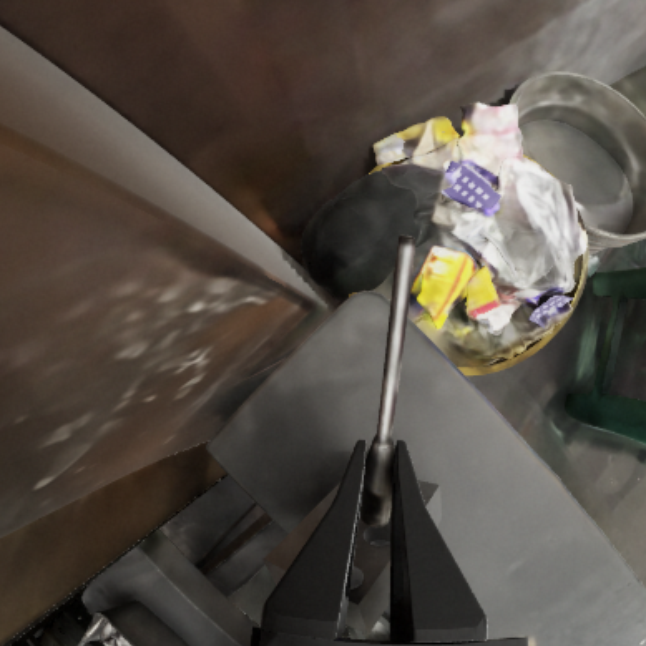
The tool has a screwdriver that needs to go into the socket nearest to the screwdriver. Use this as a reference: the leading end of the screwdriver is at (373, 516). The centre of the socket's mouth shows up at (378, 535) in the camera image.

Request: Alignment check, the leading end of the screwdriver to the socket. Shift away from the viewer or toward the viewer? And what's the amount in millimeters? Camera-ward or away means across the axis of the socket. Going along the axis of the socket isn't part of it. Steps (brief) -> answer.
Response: Leading end at (373, 516), socket at (378, 535)
Gap along the axis ≈ 9.1 mm
Pushed straight in, it lands at (376, 529)
Its miss has a component of 5.7 px away from the viewer
Scale that way ≈ 1.46 px/mm
Offset = 5.7 / 1.46 = 3.9 mm
Final answer: 3.9 mm toward

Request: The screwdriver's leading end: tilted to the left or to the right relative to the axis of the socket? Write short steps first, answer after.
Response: Leading end at (373, 516)
50 mm back along its center line: (384, 434)
If it were straight, that would be at (356, 425)
The difference has a component of 25.7 px to the right
At about 2.57 px/mm, that's 25.7 / 2.57 = 10.0 mm
Its rear end leans asin(10.0 / 50) = 12° that way, so its leading end points to the left
Final answer: left

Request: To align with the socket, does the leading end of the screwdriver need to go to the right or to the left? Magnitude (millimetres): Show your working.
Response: Leading end at (373, 516), socket at (378, 535)
Gap along the axis ≈ 9.1 mm
Pushed straight in, it lands at (376, 529)
Its miss has a component of 1.4 px to the left
Scale that way ≈ 2.09 px/mm
Offset = 1.4 / 2.09 = 0.7 mm
Final answer: 0.7 mm right

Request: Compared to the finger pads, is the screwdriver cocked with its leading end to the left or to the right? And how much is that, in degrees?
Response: 1 deg left

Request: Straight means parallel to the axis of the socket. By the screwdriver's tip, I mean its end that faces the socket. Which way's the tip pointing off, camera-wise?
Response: Away from the camera.

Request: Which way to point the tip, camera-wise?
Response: Toward the camera.

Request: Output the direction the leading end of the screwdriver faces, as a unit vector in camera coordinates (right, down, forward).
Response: [-0.09, 0.86, 0.50]

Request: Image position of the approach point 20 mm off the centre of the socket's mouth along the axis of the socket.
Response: (372, 505)

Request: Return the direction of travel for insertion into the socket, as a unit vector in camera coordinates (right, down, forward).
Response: [0.13, 0.91, 0.38]

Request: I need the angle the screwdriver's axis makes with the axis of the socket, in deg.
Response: 15
